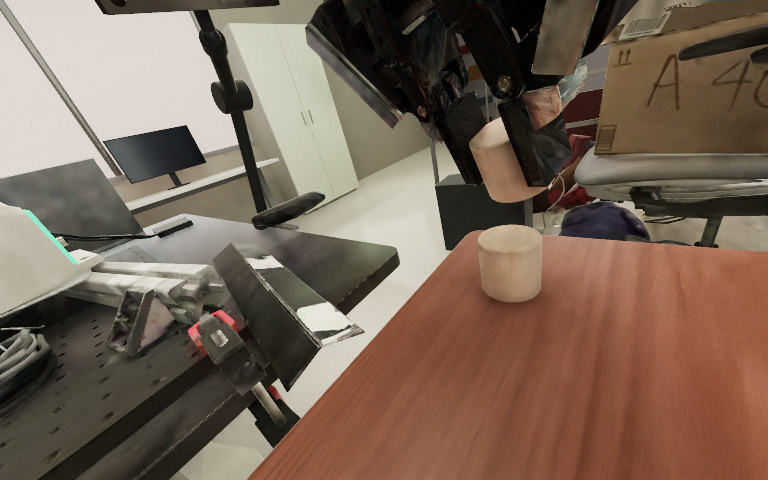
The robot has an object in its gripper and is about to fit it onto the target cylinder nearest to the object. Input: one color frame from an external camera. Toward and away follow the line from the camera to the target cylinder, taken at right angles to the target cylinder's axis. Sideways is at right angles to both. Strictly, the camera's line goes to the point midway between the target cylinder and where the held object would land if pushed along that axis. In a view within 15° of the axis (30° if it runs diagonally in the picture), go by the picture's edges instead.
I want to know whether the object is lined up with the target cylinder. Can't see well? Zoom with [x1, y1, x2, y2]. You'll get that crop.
[420, 50, 650, 280]
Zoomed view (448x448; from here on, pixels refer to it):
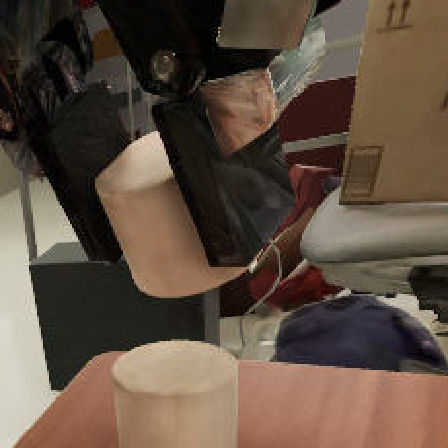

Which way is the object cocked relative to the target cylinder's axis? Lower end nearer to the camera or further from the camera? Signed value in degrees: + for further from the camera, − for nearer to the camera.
15

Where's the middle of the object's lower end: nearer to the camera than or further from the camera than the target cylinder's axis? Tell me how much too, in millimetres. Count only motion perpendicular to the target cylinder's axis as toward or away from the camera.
10.4 mm further

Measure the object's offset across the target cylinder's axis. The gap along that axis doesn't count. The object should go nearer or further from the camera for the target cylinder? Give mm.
Nearer, 10.4 mm.

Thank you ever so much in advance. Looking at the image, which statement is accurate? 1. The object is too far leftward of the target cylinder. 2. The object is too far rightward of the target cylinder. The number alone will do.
2

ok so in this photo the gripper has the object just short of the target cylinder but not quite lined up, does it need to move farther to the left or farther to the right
farther to the left

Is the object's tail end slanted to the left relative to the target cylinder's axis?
yes
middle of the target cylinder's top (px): (171, 364)
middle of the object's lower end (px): (195, 259)
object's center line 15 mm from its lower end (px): (177, 208)
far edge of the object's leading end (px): (189, 231)
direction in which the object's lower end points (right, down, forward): [0.54, 0.69, 0.48]
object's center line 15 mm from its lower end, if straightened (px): (193, 198)
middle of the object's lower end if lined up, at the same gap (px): (166, 277)
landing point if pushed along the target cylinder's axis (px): (198, 344)
